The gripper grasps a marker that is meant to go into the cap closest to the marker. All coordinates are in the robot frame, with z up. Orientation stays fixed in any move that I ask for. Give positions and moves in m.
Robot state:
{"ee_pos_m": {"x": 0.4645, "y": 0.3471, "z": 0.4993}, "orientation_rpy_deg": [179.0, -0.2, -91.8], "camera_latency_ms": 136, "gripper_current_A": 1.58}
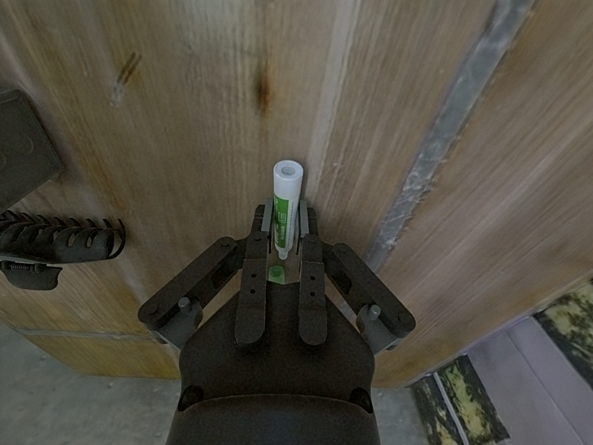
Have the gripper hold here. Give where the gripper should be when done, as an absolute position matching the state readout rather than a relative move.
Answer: {"x": 0.4645, "y": 0.3471, "z": 0.4993}
